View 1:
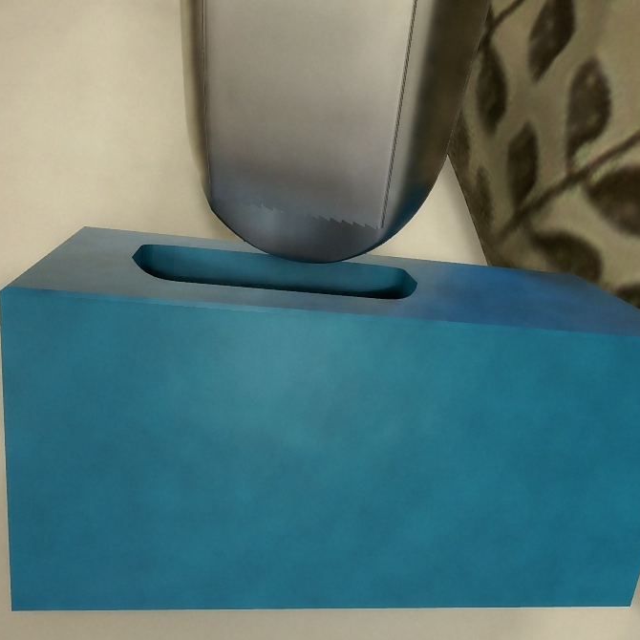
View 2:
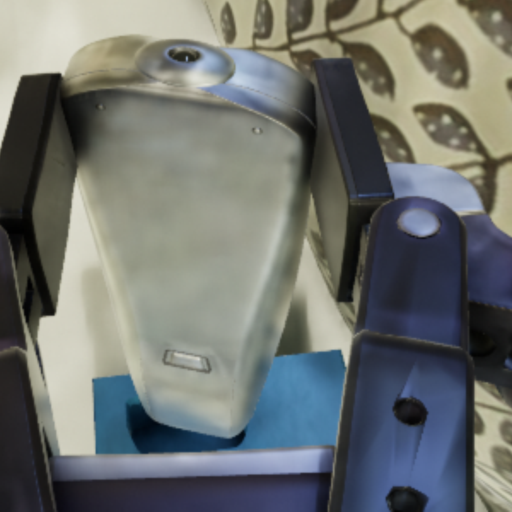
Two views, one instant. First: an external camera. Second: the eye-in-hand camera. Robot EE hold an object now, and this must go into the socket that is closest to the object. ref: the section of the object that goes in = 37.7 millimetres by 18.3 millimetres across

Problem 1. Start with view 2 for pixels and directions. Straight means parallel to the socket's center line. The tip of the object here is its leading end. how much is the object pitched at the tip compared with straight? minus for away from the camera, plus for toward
-6°
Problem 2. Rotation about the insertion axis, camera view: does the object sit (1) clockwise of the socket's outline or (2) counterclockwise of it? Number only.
1
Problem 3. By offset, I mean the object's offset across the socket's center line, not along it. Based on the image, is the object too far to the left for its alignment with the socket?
No
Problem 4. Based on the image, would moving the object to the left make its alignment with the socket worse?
No
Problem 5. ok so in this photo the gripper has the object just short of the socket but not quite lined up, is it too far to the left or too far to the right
too far to the right
